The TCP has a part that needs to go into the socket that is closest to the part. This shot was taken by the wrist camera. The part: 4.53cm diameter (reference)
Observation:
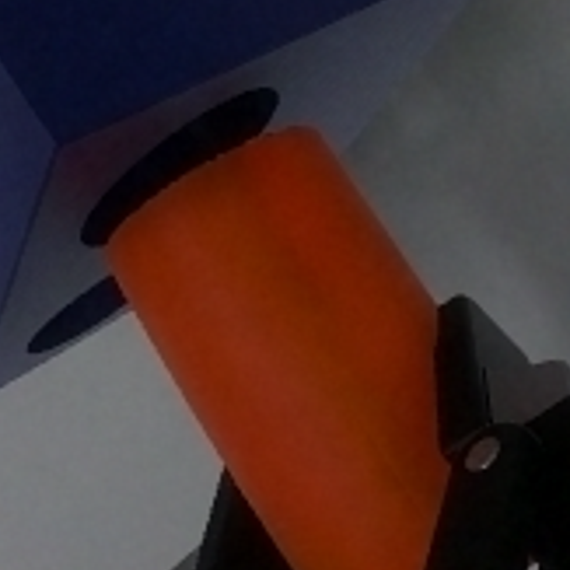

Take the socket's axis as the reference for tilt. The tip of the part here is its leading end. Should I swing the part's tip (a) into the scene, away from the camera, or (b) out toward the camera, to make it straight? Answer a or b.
b

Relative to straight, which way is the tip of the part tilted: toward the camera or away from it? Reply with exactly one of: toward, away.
away

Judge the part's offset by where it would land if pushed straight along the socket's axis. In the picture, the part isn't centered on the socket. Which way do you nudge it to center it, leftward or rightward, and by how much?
Leftward, 1.4 mm

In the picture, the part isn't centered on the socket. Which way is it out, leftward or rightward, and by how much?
Rightward, 1.4 mm

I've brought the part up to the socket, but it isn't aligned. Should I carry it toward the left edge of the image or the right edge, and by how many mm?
The left edge, 1.4 mm

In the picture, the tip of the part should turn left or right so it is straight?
left
